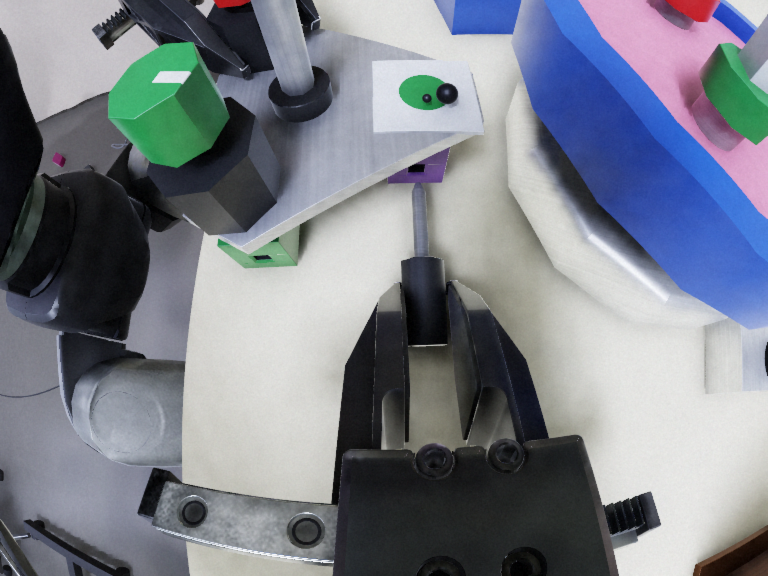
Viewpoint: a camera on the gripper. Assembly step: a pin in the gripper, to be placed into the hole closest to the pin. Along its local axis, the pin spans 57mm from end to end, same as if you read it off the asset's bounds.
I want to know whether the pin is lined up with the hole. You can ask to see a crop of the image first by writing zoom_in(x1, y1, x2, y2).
zoom_in(360, 130, 500, 270)
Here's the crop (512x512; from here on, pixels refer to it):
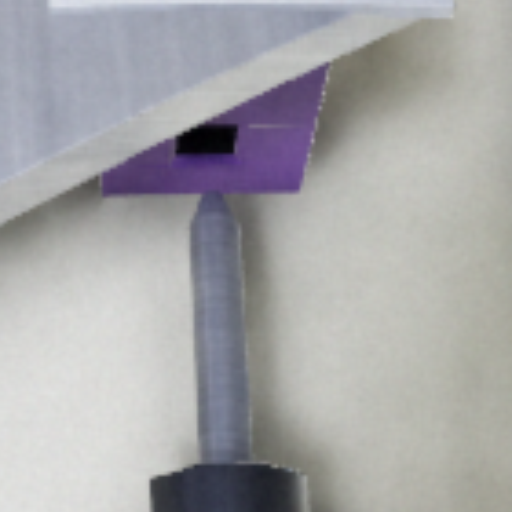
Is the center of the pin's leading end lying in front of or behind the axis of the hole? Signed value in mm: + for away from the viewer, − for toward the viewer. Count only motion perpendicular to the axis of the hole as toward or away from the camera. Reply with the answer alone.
-4.0
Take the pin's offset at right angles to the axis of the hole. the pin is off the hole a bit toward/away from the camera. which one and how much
toward, 4.0 mm
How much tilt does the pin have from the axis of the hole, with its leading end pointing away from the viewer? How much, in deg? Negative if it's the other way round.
-3.9
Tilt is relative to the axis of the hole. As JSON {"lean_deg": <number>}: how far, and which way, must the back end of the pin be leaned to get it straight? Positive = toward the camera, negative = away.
{"lean_deg": 3.9}
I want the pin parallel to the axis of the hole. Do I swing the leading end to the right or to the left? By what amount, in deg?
left, 0.7 degrees
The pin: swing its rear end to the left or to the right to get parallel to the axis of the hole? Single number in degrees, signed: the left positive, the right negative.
-0.7
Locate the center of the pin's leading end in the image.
(211, 193)
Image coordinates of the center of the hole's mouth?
(207, 144)
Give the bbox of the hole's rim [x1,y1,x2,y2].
[176, 126, 238, 161]
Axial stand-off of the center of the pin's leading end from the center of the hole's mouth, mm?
8.4 mm
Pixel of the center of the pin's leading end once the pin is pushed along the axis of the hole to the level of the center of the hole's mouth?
(206, 123)
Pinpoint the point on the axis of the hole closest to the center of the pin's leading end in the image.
(212, 213)
